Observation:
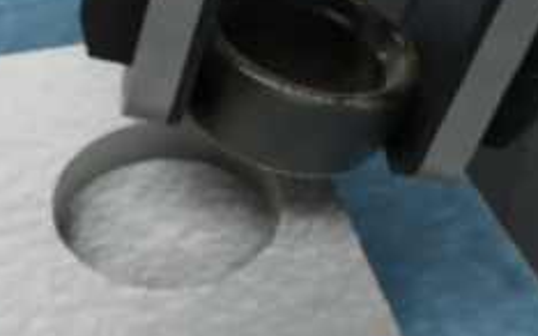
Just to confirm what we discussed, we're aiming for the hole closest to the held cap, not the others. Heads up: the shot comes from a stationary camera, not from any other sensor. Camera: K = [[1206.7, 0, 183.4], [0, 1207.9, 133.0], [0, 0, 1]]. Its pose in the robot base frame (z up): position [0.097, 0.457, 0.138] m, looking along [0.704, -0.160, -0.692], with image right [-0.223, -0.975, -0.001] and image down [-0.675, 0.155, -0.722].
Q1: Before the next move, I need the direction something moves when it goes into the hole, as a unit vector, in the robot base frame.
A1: [0.00, 0.00, -1.00]
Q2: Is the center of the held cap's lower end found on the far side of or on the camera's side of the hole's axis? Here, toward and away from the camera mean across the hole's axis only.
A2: far side
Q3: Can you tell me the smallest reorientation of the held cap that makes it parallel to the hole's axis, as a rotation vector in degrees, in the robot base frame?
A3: [-15, -2, 0]
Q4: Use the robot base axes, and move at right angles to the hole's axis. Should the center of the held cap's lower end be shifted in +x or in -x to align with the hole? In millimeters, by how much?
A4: 4 mm -x
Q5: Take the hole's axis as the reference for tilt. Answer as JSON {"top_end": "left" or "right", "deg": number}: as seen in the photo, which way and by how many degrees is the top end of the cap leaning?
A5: {"top_end": "right", "deg": 14}
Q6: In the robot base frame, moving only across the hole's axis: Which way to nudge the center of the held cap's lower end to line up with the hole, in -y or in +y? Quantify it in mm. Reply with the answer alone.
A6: 15 mm +y
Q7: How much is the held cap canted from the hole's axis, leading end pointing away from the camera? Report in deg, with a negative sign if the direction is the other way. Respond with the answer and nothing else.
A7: -6
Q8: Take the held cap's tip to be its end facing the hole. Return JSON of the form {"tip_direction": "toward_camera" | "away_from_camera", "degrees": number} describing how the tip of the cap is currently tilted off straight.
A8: {"tip_direction": "toward_camera", "degrees": 6}
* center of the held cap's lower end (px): x=278, y=108
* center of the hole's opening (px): x=167, y=199
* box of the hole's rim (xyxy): [52, 121, 281, 289]
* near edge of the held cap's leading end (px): x=283, y=179
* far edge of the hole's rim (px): x=172, y=120
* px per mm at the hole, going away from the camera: 6.0
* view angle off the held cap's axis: 56°
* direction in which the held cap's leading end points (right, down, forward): [-0.25, 0.76, 0.60]
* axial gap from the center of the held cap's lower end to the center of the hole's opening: 8 mm
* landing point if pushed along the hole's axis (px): x=275, y=156
